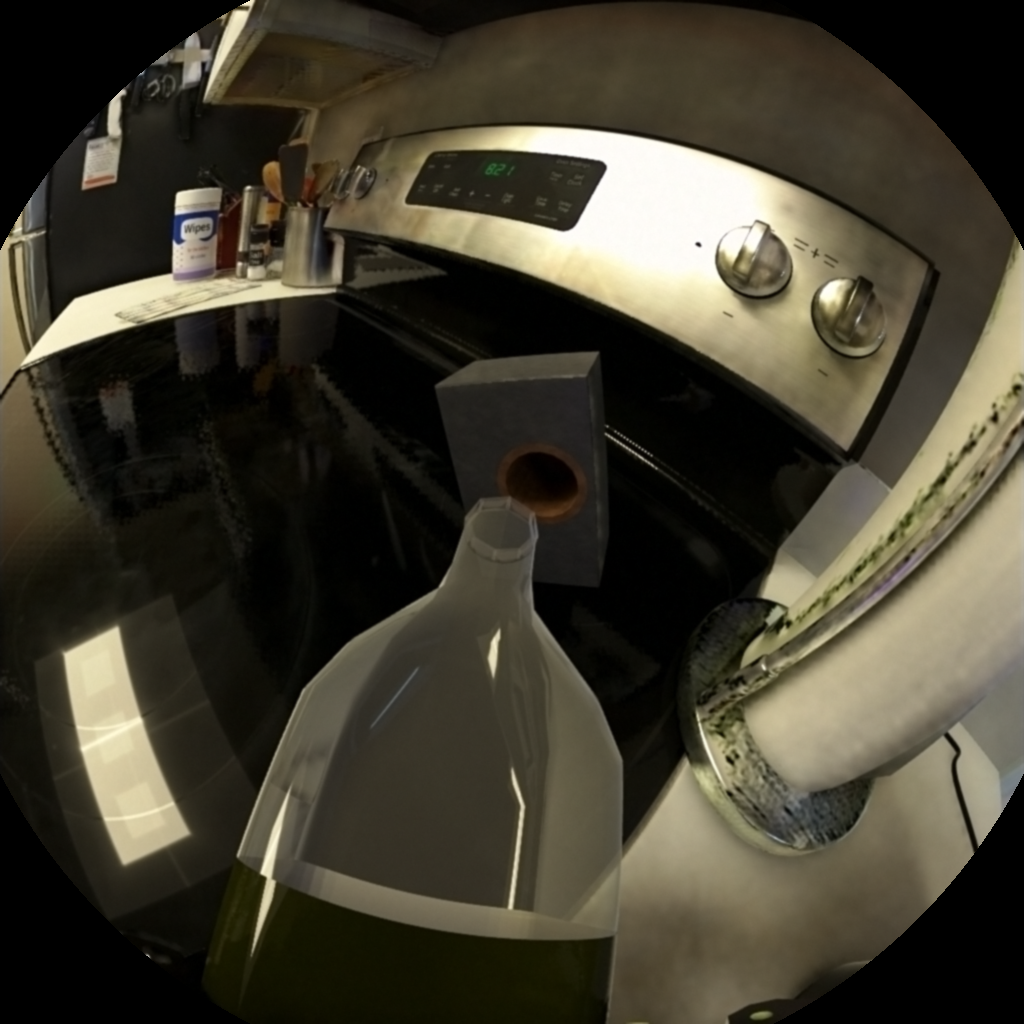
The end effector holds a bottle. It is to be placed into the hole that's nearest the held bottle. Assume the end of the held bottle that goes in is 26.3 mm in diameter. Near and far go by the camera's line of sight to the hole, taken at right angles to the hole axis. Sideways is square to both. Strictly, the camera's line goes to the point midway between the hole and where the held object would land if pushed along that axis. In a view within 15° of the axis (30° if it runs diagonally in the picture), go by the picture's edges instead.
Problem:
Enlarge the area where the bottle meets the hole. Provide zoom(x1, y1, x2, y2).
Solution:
zoom(200, 350, 600, 750)
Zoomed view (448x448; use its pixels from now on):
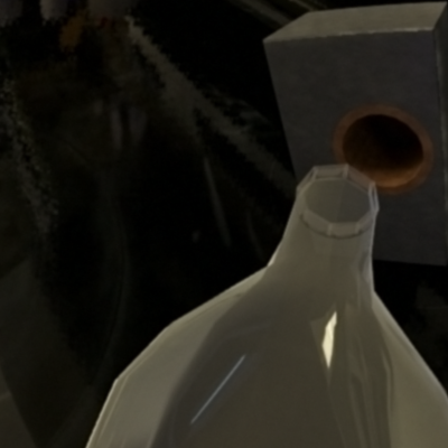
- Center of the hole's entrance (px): (382, 152)
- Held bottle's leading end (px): (338, 196)
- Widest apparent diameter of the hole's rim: 83 px
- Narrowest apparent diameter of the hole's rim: 69 px
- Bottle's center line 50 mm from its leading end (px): (308, 334)
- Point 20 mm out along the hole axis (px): (367, 182)
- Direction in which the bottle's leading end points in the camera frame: [0.12, -0.60, 0.79]
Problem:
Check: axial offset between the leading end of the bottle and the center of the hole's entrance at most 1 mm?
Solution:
No
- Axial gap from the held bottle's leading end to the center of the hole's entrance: 33.6 mm
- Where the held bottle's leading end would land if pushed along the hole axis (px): (367, 143)
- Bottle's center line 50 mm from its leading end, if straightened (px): (268, 323)
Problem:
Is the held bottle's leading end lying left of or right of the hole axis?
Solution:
Left
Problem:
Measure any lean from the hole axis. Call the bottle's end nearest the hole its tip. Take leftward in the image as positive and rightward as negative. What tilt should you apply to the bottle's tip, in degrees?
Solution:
-11°
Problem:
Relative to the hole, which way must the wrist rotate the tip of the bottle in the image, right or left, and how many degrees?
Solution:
Right, 11 degrees
